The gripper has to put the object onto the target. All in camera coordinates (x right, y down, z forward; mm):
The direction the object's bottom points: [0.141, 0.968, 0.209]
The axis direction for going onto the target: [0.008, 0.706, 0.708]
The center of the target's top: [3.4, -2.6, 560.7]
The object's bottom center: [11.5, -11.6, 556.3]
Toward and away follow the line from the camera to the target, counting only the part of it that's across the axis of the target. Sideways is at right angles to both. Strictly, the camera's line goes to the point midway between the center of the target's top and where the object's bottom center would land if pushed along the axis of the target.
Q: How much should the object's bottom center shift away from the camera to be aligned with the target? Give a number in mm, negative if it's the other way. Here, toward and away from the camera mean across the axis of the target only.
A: -3
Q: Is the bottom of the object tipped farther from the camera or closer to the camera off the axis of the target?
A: closer
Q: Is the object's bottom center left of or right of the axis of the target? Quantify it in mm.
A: 8 mm right
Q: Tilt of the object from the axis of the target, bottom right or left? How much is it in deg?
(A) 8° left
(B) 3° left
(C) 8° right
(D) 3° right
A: C
